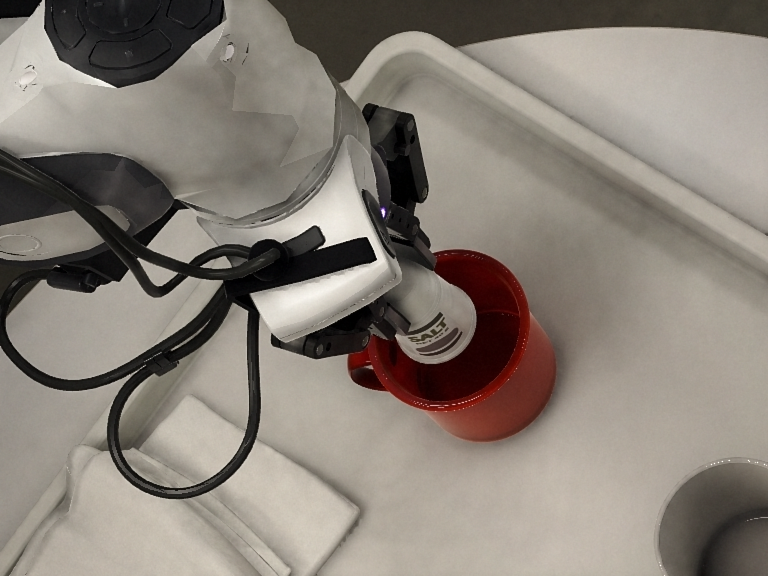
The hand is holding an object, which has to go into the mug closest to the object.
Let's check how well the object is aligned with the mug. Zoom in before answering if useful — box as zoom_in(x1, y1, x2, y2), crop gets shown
zoom_in(300, 200, 560, 460)
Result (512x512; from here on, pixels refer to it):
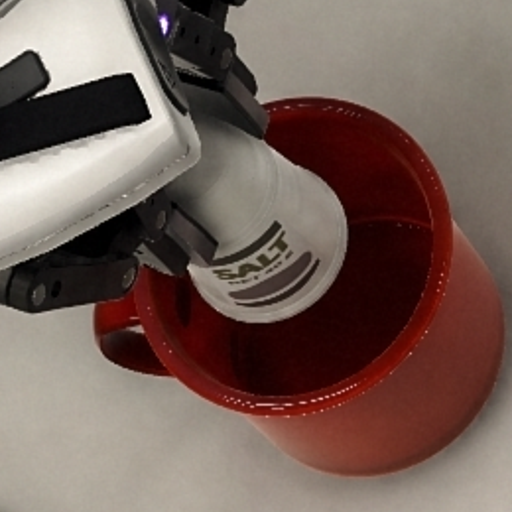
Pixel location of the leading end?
[268, 244]
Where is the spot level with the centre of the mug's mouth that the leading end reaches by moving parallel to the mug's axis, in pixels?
[271, 247]
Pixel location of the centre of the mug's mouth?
[289, 251]
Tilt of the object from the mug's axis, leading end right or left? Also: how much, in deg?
1° right
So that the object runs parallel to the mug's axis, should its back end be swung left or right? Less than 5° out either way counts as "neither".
neither
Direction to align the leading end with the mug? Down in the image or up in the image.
Down
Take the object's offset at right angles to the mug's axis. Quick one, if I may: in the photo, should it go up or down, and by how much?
Down, 2.0 mm
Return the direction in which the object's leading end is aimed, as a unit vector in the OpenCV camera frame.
[0.34, 0.34, 0.88]
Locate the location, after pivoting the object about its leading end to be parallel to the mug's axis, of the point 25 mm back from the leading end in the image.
[239, 213]
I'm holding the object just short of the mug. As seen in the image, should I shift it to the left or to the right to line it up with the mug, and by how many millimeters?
To the right, 5.4 mm
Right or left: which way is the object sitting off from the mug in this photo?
left
